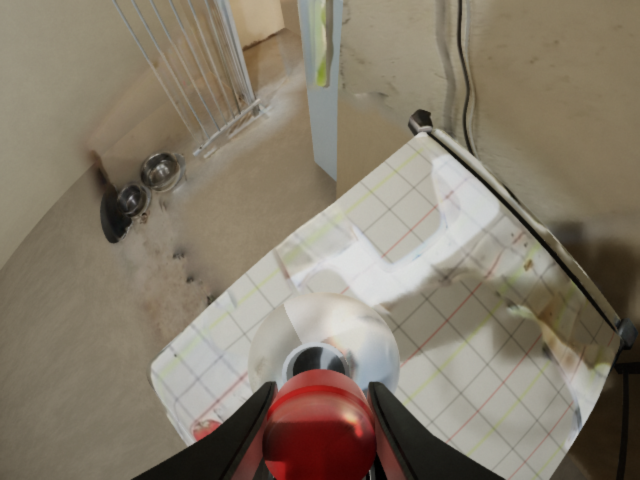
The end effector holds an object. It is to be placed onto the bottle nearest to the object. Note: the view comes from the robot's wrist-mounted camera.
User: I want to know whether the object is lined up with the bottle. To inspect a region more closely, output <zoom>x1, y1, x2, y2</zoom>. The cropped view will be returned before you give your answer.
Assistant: <zoom>210, 270, 420, 480</zoom>
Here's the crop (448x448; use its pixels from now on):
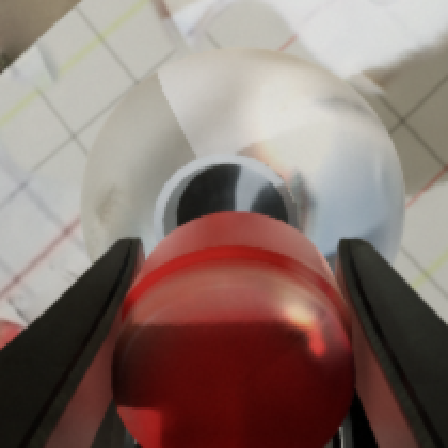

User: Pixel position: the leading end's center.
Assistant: [236, 302]

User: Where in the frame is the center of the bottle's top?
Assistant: [225, 223]

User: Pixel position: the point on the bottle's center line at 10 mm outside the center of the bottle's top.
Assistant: [219, 229]

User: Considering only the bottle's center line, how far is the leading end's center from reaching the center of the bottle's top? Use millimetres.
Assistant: Hard to tell from nearly end-on: roughly 1 to 13 mm. A side view would help.

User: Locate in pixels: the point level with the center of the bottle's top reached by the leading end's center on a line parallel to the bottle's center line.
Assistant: [240, 291]

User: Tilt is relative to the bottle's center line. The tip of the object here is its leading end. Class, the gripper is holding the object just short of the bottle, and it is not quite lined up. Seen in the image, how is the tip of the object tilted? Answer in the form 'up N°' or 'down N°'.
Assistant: up 7°

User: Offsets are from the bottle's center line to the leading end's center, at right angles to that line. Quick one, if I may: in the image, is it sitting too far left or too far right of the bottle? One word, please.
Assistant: right

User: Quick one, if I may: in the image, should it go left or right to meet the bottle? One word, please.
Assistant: left

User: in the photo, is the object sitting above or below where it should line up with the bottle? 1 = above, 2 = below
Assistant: 2

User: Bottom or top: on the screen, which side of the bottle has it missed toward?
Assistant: bottom
